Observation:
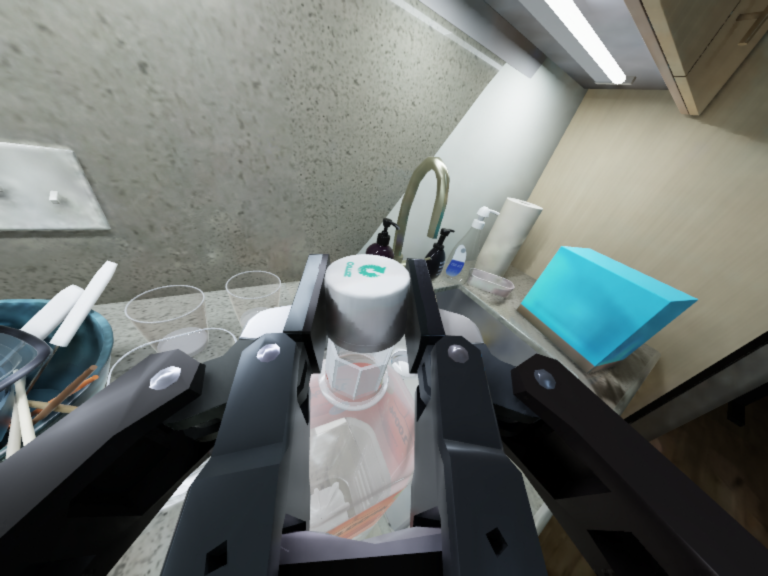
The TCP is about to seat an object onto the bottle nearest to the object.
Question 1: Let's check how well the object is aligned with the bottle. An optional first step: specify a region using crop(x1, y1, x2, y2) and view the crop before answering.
crop(300, 240, 470, 410)
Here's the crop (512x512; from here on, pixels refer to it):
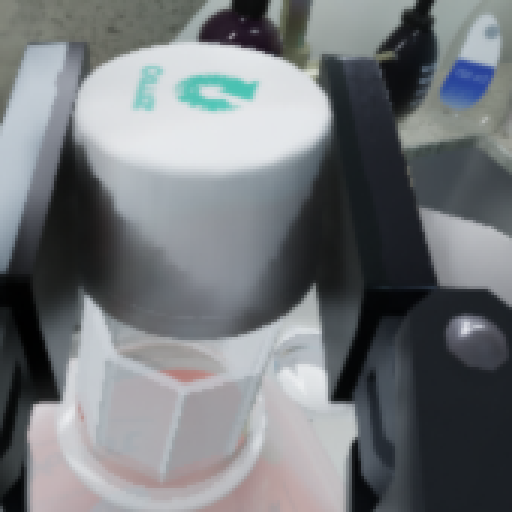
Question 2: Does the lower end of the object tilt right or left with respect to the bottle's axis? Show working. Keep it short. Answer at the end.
Lower end at [199, 246]
20 mm back along its center line: [205, 120]
If it were straight, that would be at [227, 124]
The difference has a component of 22.7 px left
At about 8.48 px/mm, that's 22.7 / 8.48 = 2.7 mm
Its upper end leans asin(2.7 / 20) = 8° that way, so its lower end points right
Answer: right
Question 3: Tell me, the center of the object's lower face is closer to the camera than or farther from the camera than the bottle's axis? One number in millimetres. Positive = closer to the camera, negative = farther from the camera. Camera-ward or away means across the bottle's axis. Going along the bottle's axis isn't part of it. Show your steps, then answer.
Lower end at [199, 246], bottle at [188, 308]
Gap along the axis ≈ 8.5 mm
Pushed straight on, it lands at [189, 290]
Its miss has a component of 17.7 px farther from the camera
Scale that way ≈ 5.41 px/mm
Offset = 17.7 / 5.41 = 3.3 mm
Answer: -3.3
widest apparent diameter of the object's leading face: 247 px
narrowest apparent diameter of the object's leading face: 168 px
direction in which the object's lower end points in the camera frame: [-0.08, 0.83, 0.56]
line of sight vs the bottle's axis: 42 degrees
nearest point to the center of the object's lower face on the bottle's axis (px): [198, 264]
